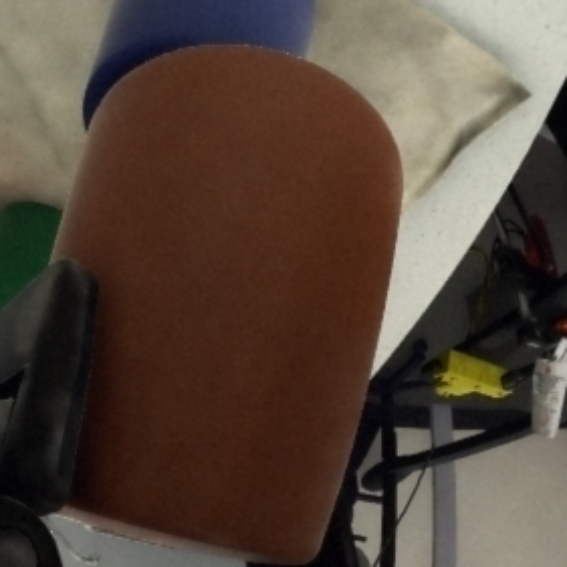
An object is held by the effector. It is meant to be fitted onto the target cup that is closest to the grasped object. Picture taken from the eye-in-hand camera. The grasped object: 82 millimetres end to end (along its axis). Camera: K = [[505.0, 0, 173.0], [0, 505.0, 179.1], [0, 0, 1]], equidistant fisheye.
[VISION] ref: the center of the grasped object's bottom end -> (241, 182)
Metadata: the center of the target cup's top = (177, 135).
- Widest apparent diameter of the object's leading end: 315 px
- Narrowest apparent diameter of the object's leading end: 226 px
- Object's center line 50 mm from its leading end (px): (196, 372)
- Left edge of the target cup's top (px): (81, 115)
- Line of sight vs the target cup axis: 39°
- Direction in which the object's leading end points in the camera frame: [0.25, -0.70, 0.67]
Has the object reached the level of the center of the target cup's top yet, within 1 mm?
No
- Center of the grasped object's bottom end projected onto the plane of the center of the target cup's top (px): (245, 153)
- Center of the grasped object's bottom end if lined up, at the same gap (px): (169, 162)
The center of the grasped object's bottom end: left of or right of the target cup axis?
Right
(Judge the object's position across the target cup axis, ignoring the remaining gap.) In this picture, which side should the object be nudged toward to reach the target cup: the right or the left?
It should be nudged toward the left.
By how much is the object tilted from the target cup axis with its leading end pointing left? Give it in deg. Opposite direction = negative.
-3
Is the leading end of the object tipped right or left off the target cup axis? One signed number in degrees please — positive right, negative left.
3
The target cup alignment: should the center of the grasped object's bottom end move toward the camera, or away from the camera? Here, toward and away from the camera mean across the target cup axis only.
Toward
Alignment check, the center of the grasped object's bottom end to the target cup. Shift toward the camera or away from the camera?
Toward
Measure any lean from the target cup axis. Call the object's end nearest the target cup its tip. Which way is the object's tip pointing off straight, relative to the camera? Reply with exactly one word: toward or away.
toward
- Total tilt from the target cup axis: 5°
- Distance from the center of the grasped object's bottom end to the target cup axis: 18 mm
